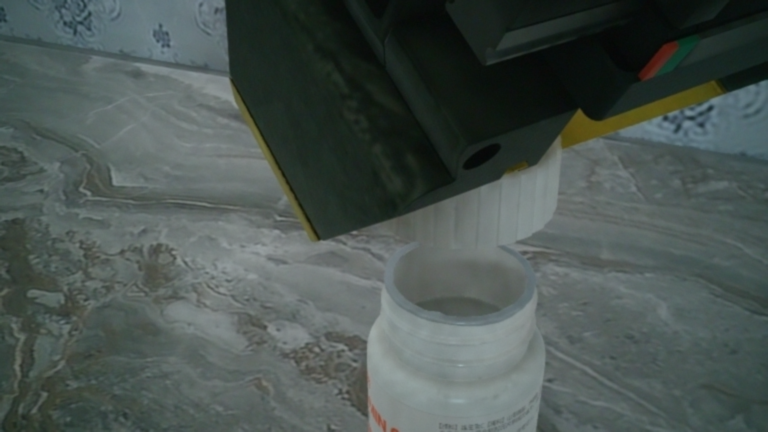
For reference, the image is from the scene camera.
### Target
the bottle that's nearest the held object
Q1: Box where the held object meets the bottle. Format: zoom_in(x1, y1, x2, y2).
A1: zoom_in(310, 50, 640, 380)
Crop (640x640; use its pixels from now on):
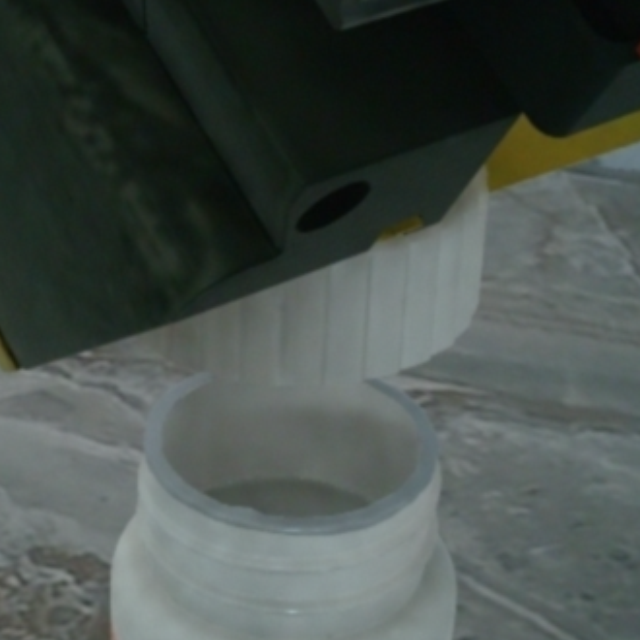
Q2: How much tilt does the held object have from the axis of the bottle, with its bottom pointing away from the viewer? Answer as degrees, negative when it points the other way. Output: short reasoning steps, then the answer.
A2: Bottom at (290, 282)
10 mm back along its center line: (293, 203)
If it were straight, that would be at (294, 203)
The difference has a component of 0.5 px toward the viewer
At about 4.32 px/mm, that's 0.5 / 4.32 = 0.1 mm
Its top leans asin(0.1 / 10) = 1° that way, so its bottom points away from the viewer
=> 1
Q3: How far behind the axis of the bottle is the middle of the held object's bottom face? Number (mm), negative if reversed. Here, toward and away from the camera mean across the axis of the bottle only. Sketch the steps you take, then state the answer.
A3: Bottom at (290, 282), bottle at (290, 436)
Gap along the axis ≈ 23.3 mm
Pushed straight on, it lands at (281, 452)
Its miss has a component of 16.5 px toward the viewer
Scale that way ≈ 4.89 px/mm
Offset = 16.5 / 4.89 = 3.4 mm
=> -3.4
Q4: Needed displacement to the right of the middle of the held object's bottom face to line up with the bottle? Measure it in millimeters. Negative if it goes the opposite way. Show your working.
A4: Bottom at (290, 282), bottle at (290, 436)
Gap along the axis ≈ 23.3 mm
Pushed straight on, it lands at (281, 452)
Its miss has a component of 7.6 px to the left
Scale that way ≈ 8.42 px/mm
Offset = 7.6 / 8.42 = 0.9 mm
=> 0.9
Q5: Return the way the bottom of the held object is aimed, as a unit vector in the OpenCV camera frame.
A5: [0.01, 0.84, 0.54]
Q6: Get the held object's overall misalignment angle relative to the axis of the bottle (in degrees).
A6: 1
